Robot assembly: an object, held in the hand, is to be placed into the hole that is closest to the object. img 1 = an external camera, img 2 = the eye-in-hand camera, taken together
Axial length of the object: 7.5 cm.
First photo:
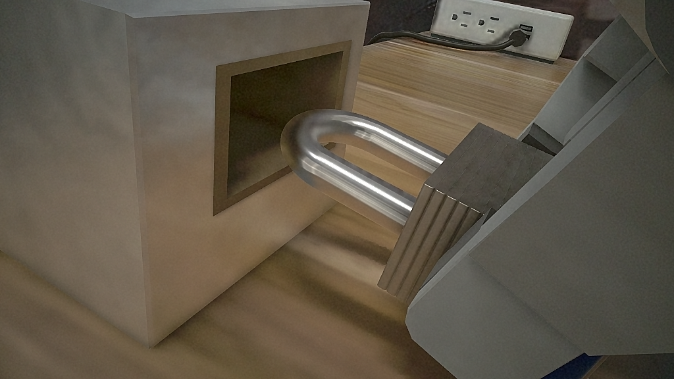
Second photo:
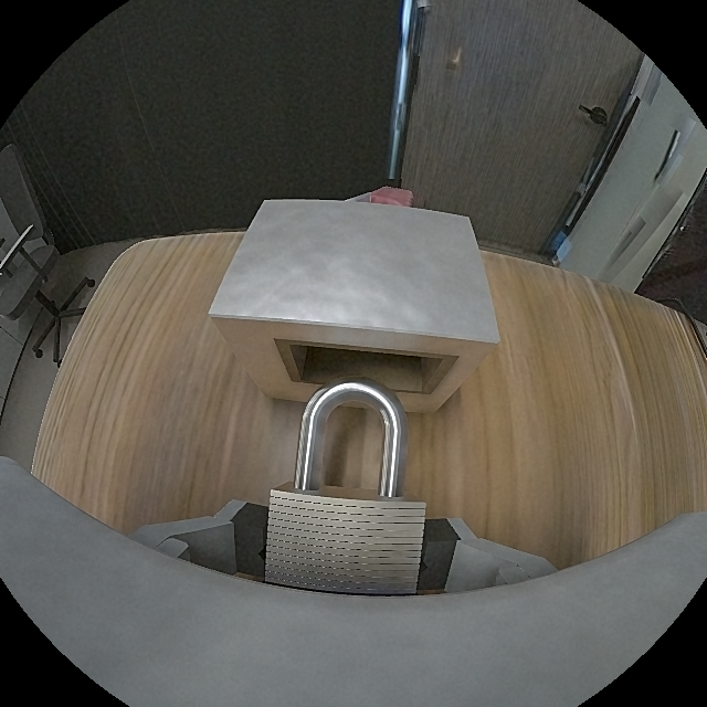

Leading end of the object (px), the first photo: (293, 121)
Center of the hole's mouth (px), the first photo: (291, 116)
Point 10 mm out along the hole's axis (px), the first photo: (327, 129)
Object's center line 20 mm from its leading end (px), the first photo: (366, 160)
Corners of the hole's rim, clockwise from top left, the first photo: (231, 76), (343, 50), (329, 142), (226, 199)
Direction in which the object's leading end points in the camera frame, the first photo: [-0.84, -0.47, 0.28]
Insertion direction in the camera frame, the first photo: [-0.86, -0.34, 0.37]
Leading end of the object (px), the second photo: (358, 376)
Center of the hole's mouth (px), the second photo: (363, 371)
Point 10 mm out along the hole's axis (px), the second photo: (361, 400)
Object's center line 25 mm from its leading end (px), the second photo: (351, 455)
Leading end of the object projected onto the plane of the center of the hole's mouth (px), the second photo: (358, 371)
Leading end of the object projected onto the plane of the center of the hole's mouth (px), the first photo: (287, 119)

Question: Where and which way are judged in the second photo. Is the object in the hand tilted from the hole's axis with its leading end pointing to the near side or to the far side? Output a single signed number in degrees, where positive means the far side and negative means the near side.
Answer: -9

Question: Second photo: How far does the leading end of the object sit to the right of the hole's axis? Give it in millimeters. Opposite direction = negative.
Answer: -1.6

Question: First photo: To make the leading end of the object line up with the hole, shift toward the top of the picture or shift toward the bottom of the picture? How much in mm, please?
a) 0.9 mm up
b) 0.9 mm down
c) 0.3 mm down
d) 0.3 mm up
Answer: a

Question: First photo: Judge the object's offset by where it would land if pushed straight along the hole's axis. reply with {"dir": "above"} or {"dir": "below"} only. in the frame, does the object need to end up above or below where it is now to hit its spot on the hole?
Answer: {"dir": "above"}
